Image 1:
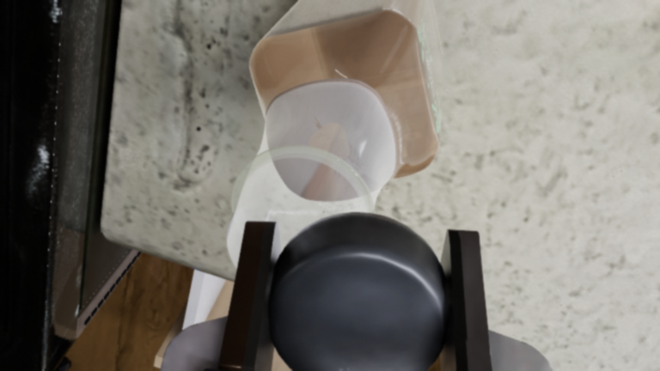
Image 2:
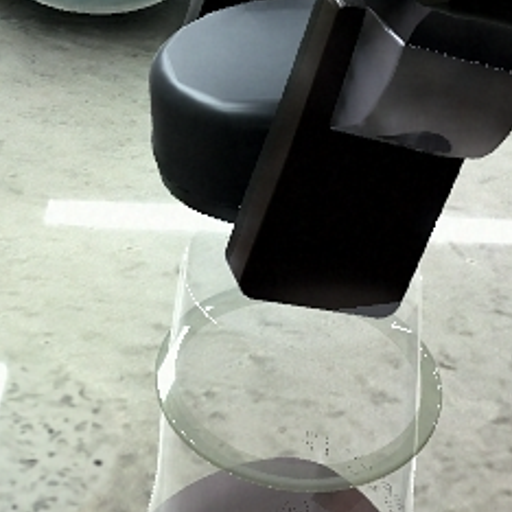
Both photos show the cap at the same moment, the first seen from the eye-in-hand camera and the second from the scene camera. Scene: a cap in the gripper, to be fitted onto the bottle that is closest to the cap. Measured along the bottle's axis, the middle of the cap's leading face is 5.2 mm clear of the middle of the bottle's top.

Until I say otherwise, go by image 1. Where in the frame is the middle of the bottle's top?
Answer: (287, 250)

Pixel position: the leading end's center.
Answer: (358, 287)

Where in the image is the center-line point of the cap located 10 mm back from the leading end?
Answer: (357, 312)

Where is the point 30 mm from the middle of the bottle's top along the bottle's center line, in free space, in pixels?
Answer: (254, 335)

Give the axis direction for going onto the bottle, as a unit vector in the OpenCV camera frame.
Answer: [0.16, -0.47, 0.87]

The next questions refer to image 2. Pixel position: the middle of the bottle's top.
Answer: (300, 266)

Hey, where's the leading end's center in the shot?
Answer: (298, 152)

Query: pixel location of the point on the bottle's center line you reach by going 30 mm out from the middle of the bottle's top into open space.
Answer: (316, 59)

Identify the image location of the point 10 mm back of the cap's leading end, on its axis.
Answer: (294, 87)

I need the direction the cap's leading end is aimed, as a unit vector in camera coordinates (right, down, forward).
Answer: [0.12, 0.86, 0.50]

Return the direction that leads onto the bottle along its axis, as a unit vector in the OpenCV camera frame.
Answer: [0.01, 0.83, 0.56]

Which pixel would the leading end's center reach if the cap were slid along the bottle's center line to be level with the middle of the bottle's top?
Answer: (296, 183)

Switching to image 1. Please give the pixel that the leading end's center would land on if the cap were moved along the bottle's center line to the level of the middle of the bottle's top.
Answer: (361, 274)

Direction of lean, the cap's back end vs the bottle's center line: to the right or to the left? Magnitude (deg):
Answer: 3.9 deg right

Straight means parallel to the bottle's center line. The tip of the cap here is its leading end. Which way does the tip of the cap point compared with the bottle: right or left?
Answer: Left

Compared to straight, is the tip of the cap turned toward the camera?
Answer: No

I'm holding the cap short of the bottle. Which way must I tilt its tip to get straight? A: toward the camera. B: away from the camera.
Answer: A

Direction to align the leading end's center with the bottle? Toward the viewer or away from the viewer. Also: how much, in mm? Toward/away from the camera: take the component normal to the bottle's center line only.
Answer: 0.5 mm toward

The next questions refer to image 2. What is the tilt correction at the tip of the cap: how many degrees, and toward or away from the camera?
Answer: 3.3° away from the camera

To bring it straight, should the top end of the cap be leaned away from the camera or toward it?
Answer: Lean it 3.3 degrees toward the camera.
